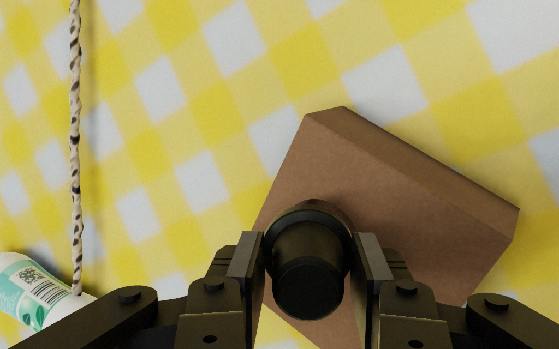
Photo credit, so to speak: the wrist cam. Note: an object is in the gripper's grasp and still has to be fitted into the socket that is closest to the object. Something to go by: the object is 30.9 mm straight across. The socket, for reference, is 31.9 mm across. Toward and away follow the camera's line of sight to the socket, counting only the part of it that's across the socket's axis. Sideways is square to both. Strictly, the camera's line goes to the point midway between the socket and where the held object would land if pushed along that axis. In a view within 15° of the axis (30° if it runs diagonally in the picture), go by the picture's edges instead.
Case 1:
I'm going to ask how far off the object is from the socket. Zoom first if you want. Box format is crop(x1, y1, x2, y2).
crop(170, 120, 390, 340)
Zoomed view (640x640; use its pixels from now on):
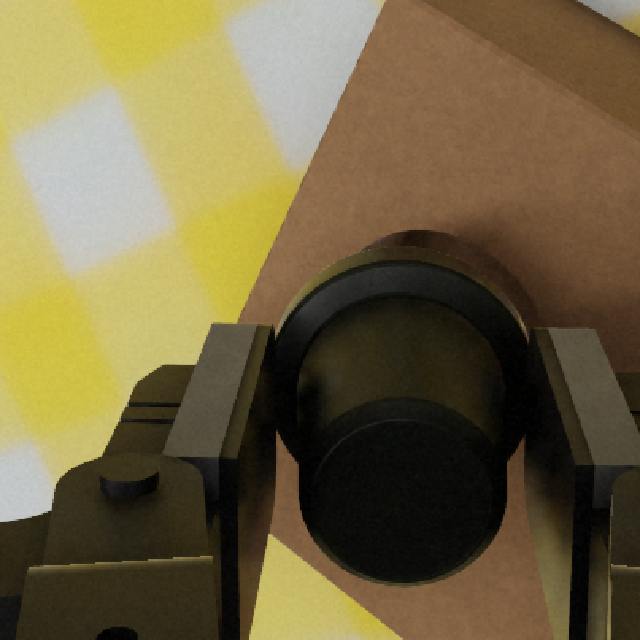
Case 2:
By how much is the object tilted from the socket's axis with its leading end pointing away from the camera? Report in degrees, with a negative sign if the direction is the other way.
+19
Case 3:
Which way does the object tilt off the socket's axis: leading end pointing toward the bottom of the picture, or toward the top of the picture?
Up
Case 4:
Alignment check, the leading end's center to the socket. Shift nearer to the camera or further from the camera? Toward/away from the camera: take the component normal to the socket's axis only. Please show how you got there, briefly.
Leading end at (400, 366), socket at (433, 346)
Gap along the axis ≈ 18.8 mm
Pushed straight in, it lands at (463, 318)
Its miss has a component of 40.6 px nearer to the camera
Scale that way ≈ 6.5 px/mm
Offset = 40.6 / 6.5 = 6.2 mm
=> Further
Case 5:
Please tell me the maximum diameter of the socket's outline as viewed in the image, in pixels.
243
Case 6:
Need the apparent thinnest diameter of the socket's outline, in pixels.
204
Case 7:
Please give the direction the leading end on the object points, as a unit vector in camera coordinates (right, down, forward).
[0.05, -0.25, 0.97]
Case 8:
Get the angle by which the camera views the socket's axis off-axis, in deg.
32
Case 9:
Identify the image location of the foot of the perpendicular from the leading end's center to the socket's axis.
(369, 395)
